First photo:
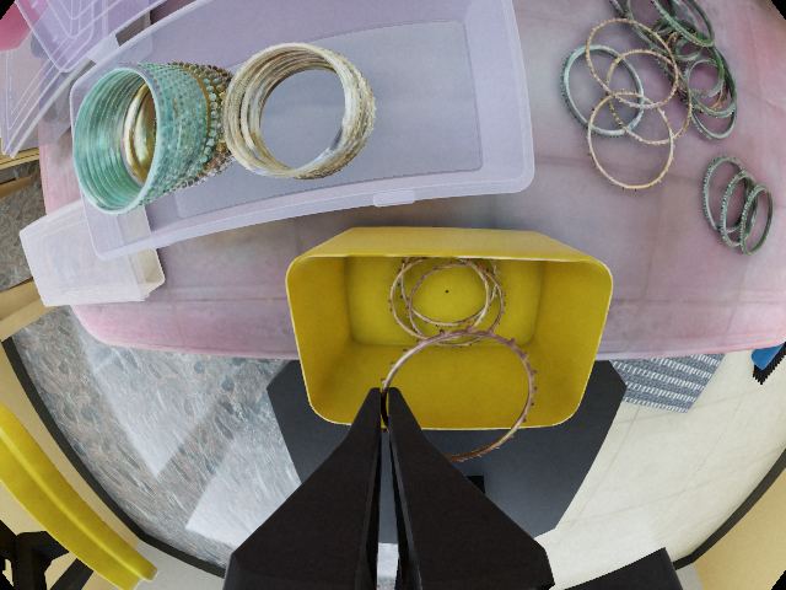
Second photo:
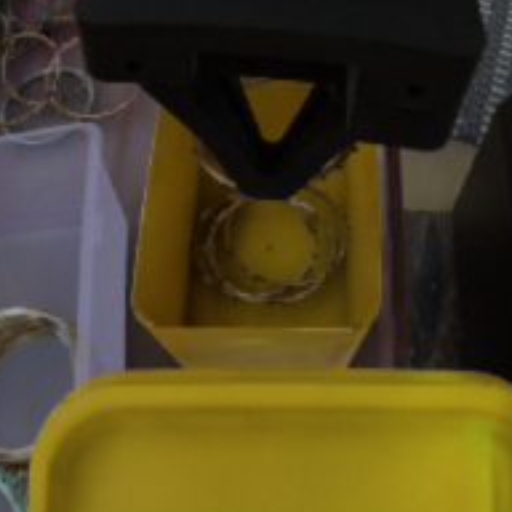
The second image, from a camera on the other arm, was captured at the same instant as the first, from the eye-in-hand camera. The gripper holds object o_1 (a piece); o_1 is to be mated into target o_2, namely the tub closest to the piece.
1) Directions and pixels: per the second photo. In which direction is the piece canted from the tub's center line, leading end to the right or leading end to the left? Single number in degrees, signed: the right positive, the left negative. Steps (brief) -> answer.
Leading end at [277, 130]
10 mm back along its center line: [272, 110]
If it were straight, that would be at [276, 112]
The difference has a component of 3.9 px to the left
At about 3.15 px/mm, that's 3.9 / 3.15 = 1.2 mm
Its rear end leans asin(1.2 / 10) = 7° that way, so its leading end points to the right
Answer: +7
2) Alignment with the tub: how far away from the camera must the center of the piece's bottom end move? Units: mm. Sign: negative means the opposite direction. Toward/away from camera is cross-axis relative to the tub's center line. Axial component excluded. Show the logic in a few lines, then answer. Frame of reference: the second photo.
The second photo: leading end at [277, 130], tub at [262, 168]
The first photo: leading end at [459, 401], tub at [451, 355]
Let g be the gap along the axis, d the offset away from the second photo's camera, and s the offset to the right in the second photo
s ≈ 5.8 mm
In the second photo it looks 12.8 mm out along the axis: 0.55 g + 0.83 d - 0.02 s = 12.8
In the first photo it looks 1.5 mm across the axis (right is positive): 1.0 d - 0.05 s = 1.5
Solving: g = 20.8 mm, d = 1.8 mm
Answer: -1.8
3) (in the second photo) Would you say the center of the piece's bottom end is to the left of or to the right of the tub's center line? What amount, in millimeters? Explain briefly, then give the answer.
Leading end at [277, 130], tub at [262, 168]
Gap along the axis ≈ 20.6 mm
Pushed straight in, it lands at [278, 164]
Its miss has a component of 16.3 px to the right
Scale that way ≈ 2.81 px/mm
Offset = 16.3 / 2.81 = 5.8 mm
Answer: 5.8 mm right
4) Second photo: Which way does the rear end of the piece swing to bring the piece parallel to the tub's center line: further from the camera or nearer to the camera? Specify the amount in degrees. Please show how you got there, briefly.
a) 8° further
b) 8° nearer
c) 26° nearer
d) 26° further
If it were straight, the piece would be seen about 37° from end-on
It's seen about 45° from end-on
Its rear end leans 45 - 37 = 8° further from the camera, so its leading end points nearer to the camera
Answer: b
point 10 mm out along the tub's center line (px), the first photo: [452, 370]
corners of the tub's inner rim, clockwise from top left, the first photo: [285, 256], [615, 262], [570, 422], [315, 418]
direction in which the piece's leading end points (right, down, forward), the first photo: [-0.01, -0.27, 0.96]
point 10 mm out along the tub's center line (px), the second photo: [260, 153]
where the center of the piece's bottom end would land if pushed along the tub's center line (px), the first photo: [456, 367]
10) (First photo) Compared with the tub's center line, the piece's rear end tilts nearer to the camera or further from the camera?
nearer
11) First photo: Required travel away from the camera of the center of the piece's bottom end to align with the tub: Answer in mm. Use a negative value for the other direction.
-5.9
